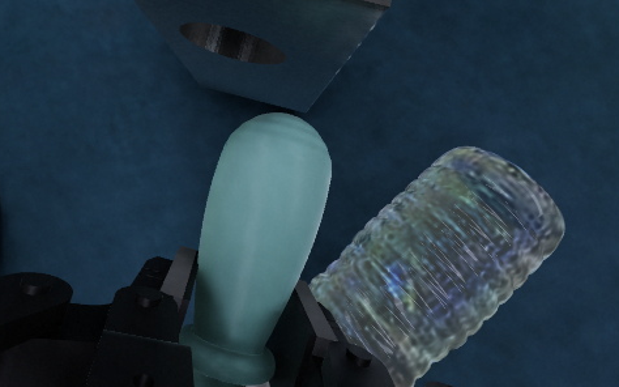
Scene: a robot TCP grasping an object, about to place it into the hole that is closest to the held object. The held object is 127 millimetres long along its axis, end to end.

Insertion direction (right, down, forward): [0.25, -0.96, 0.10]
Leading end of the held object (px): [289, 116]
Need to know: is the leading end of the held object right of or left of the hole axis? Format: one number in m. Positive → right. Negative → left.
+0.022
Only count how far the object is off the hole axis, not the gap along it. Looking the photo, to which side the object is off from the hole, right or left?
Right
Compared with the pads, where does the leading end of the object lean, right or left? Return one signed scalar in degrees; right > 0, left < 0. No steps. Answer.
-1
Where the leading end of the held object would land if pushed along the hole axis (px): [303, 62]
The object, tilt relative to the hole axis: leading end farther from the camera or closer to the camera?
Farther
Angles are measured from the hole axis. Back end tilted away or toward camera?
toward
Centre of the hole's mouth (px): [232, 45]
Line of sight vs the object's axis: 74°
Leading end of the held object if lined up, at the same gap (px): [218, 98]
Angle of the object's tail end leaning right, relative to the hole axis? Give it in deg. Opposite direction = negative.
-1
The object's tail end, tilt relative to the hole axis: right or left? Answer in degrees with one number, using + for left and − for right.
+1
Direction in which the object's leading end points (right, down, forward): [0.26, -0.93, 0.24]
